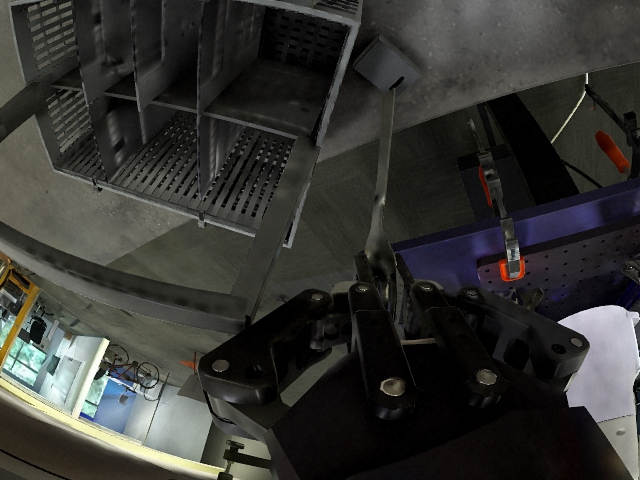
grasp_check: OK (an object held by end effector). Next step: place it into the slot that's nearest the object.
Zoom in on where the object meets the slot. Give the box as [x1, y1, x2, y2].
[350, 50, 450, 150]
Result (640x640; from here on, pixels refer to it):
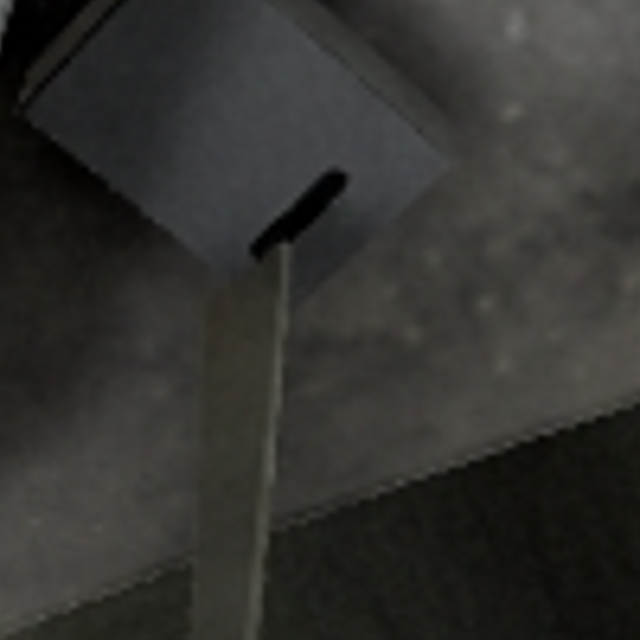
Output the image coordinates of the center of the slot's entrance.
(299, 216)
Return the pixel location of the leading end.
(246, 274)
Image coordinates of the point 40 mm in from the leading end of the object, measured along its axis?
(242, 530)
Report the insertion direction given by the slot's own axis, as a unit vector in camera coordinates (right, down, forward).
[0.19, -0.75, 0.63]
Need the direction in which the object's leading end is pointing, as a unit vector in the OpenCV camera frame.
[0.14, -0.92, 0.37]
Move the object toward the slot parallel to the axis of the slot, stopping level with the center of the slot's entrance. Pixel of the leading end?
(246, 261)
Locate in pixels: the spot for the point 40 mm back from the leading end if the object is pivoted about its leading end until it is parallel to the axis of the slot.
(240, 431)
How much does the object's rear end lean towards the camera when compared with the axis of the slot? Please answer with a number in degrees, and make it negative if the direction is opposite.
-18
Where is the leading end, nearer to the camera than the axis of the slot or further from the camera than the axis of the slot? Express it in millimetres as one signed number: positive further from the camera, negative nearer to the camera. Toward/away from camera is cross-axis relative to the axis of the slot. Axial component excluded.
6
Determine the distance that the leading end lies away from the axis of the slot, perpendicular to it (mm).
9 mm
